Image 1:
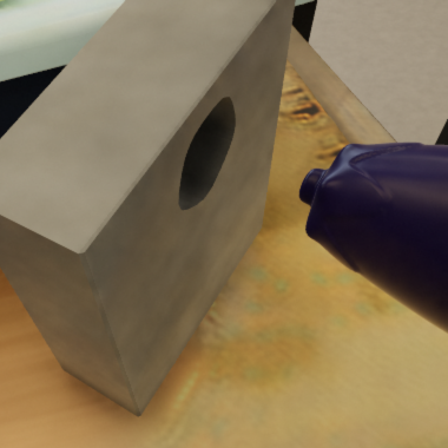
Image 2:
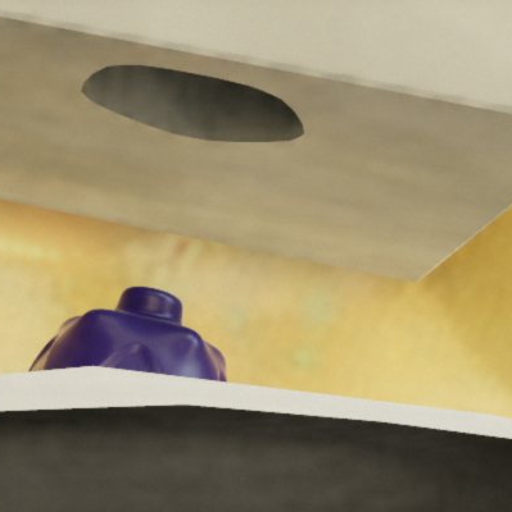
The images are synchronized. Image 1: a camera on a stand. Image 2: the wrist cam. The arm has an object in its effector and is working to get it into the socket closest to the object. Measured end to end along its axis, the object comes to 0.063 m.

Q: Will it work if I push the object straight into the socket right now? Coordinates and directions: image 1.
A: No. Tilt the object's tail end 3° to the far side, pivoting on its leading end. Shift the object 1.4 mm toward the bottom of the picture and 1.3 mm to the far side. Then push it straight in.
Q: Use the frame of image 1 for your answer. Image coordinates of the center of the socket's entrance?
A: (207, 156)
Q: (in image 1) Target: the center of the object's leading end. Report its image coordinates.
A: (303, 183)
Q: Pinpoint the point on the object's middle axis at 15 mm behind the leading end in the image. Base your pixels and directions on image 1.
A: (380, 208)
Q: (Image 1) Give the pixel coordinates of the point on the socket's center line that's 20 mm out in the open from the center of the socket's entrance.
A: (294, 187)
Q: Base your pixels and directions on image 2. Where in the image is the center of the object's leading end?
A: (154, 290)
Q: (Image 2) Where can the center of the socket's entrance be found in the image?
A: (192, 107)
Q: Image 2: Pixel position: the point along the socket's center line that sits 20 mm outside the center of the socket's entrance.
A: (155, 279)
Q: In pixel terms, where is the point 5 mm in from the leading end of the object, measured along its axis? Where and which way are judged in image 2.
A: (144, 333)
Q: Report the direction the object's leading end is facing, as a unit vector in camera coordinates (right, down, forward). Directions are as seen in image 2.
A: [0.23, -0.97, 0.05]
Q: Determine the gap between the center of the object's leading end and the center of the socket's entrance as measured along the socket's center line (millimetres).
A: 21.5
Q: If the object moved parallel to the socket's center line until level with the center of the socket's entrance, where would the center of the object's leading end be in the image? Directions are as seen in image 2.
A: (194, 102)
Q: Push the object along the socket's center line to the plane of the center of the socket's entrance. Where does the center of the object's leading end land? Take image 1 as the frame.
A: (208, 149)
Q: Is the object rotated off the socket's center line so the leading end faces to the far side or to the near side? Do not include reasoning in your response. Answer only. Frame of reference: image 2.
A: Far side
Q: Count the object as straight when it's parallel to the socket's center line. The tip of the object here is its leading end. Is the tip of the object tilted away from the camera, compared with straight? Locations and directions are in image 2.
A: Yes
